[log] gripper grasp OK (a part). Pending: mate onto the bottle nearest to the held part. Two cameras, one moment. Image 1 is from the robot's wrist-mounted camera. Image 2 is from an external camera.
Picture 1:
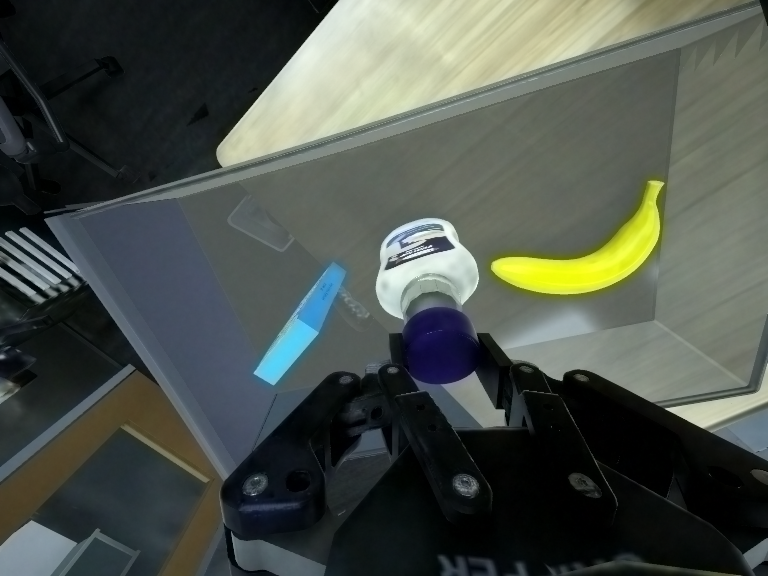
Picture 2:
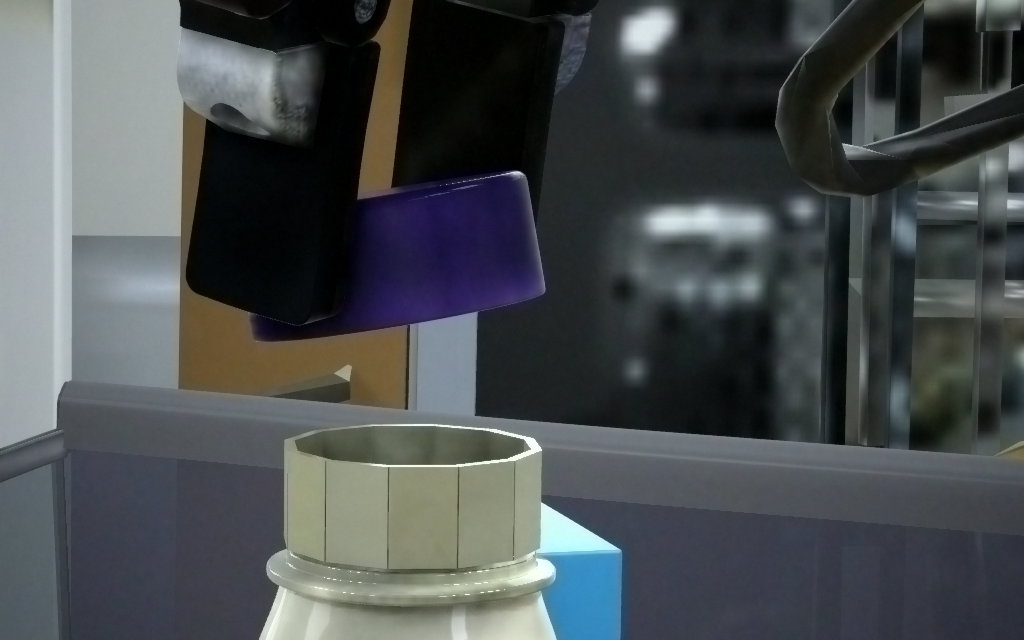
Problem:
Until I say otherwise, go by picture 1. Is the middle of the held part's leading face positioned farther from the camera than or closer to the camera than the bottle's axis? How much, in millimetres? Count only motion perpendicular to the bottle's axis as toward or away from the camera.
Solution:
Farther, 2.0 mm
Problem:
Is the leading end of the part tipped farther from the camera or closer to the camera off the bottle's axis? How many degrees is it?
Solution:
Closer, 11.4°
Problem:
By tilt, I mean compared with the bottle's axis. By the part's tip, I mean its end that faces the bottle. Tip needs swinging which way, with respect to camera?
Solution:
Away from the camera.
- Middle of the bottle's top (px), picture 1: (432, 316)
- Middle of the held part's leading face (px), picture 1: (436, 335)
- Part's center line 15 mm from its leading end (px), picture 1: (441, 356)
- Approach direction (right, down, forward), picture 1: [0.04, -0.42, 0.91]
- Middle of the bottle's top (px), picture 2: (411, 444)
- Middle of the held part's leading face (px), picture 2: (400, 317)
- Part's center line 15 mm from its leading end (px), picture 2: (382, 211)
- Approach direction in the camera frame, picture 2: [-0.02, 0.99, 0.13]
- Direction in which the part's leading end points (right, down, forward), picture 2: [0.17, 0.98, 0.06]
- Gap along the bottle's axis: 17.7 mm
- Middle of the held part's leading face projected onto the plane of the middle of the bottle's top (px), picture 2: (398, 443)
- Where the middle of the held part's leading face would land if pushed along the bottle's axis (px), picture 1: (433, 319)
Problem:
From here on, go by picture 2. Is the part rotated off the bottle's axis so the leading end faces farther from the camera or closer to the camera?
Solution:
Closer
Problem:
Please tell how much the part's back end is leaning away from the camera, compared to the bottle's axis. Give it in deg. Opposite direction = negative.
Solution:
4.2
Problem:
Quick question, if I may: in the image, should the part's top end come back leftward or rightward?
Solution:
It should come back 10.6° rightward.
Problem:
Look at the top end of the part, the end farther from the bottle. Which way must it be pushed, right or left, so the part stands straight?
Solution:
Right
